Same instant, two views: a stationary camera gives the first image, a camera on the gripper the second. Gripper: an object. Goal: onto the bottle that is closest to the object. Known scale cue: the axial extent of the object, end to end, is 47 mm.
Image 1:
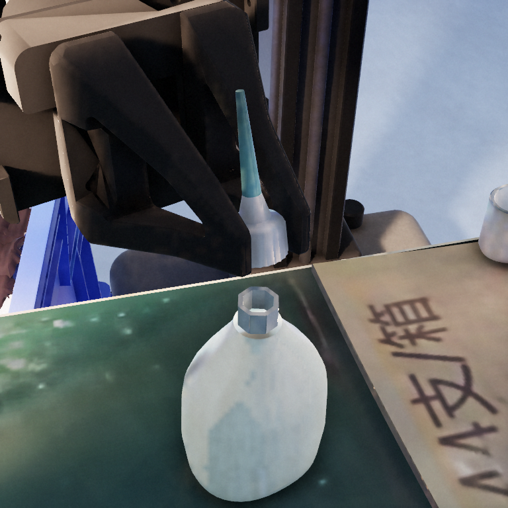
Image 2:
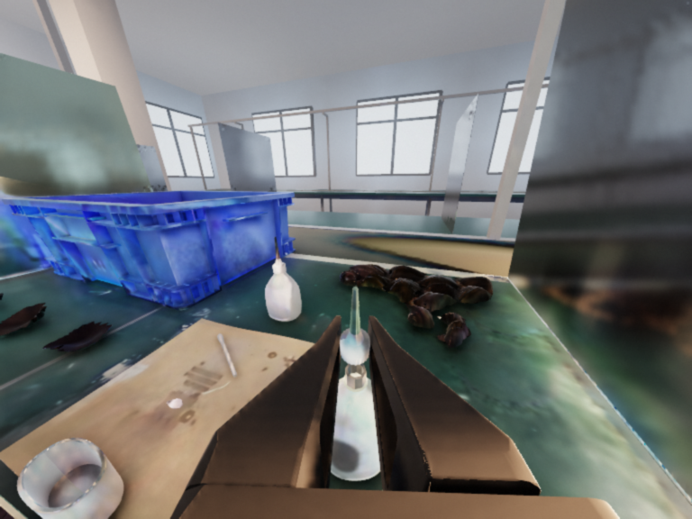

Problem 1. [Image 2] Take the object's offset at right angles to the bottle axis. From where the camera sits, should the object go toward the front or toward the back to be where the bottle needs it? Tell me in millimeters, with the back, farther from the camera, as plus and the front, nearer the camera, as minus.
+1.7 mm
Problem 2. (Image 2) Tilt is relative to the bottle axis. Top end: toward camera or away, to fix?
away
